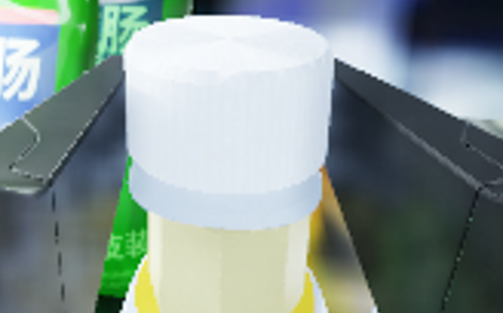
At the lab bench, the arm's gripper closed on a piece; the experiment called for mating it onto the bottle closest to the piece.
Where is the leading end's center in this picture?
[224, 171]
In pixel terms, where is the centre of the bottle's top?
[228, 184]
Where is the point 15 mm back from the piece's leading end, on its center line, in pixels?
[226, 98]
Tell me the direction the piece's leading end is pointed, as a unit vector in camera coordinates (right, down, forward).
[0.00, 0.96, 0.28]
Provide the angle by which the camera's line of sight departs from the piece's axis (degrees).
60
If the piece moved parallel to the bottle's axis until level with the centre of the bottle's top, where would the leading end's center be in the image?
[223, 183]
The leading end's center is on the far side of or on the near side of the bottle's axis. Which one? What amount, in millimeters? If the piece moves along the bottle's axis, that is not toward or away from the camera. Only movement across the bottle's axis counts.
0 mm
